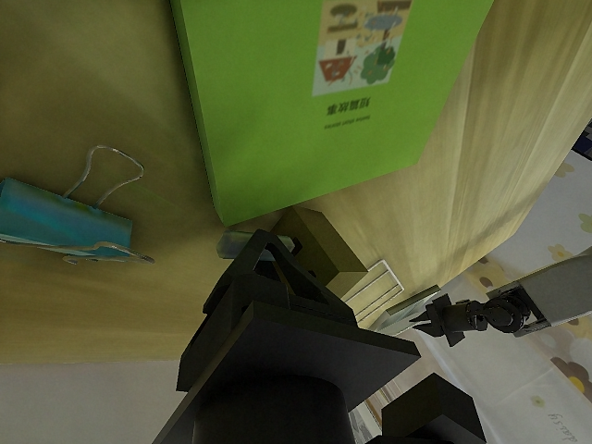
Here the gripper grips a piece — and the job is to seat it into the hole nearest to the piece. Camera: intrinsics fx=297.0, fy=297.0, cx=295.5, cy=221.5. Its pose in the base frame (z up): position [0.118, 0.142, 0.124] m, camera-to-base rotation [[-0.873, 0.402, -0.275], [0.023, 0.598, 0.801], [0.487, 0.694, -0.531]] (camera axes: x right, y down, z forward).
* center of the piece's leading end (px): (288, 249)
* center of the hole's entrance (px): (292, 249)
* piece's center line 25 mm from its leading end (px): (257, 246)
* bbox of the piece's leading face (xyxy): [280, 236, 296, 261]
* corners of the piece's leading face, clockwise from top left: (290, 236), (296, 246), (285, 261), (280, 251)
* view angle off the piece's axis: 51 degrees
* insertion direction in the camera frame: [0.64, 0.13, 0.75]
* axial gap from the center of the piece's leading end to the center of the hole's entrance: 3 mm
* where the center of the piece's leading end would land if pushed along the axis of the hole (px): (290, 249)
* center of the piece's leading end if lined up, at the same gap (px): (289, 249)

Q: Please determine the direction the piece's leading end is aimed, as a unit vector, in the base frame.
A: [-0.79, 0.60, 0.11]

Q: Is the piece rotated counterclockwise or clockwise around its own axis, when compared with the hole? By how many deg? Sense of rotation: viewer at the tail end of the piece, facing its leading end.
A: counterclockwise, 2 degrees

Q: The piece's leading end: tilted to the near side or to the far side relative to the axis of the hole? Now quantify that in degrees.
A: near side, 10 degrees

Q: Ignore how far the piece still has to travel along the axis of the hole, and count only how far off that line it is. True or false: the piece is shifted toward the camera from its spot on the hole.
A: False

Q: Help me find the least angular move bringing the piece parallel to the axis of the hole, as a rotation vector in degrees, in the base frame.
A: [-5, -5, -7]
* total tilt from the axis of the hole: 10 degrees
